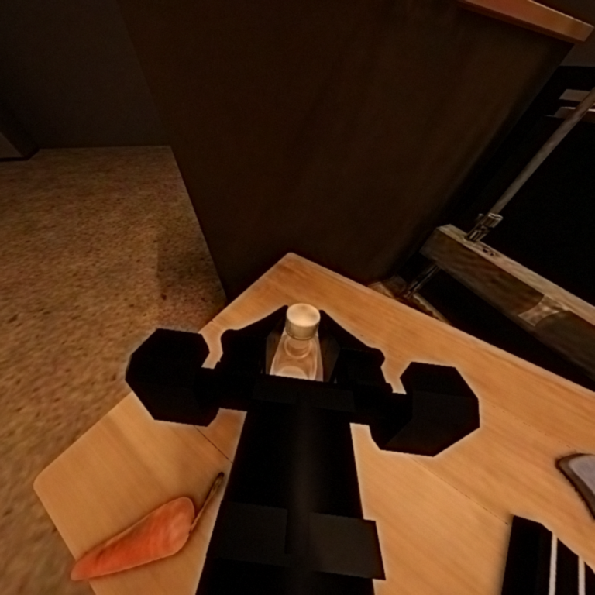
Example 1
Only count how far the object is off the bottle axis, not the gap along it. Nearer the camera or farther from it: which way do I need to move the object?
Nearer the camera.
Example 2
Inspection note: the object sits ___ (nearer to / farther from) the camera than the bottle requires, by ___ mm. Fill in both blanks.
Farther from, 4.6 mm
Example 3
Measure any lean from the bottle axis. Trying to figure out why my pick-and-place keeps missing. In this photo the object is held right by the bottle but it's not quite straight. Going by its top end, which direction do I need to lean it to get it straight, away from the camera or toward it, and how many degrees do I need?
Toward the camera, 14°
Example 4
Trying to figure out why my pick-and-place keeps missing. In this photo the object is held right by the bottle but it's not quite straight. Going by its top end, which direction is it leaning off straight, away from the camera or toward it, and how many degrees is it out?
Away from the camera, 14°
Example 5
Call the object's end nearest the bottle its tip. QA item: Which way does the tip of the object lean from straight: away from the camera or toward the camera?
The tip leans 14° toward the camera.
